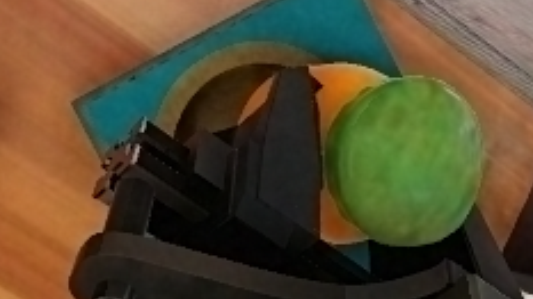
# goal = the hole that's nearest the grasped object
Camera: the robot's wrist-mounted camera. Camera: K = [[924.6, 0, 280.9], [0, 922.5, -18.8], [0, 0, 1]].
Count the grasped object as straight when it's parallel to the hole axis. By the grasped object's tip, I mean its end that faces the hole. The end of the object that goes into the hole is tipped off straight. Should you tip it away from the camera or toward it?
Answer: away
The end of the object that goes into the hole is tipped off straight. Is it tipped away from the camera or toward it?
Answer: toward
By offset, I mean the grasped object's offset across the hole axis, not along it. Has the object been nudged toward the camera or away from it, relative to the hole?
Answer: Away from it
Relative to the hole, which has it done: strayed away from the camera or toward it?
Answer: away
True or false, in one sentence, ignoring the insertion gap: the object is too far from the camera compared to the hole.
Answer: True, it is too far from the camera.
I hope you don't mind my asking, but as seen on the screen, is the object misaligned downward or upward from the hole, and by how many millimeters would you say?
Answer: Upward, 3.7 mm
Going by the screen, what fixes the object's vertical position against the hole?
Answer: Bring it lower
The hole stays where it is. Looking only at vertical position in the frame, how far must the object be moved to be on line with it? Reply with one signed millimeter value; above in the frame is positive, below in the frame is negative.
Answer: -3.7 mm
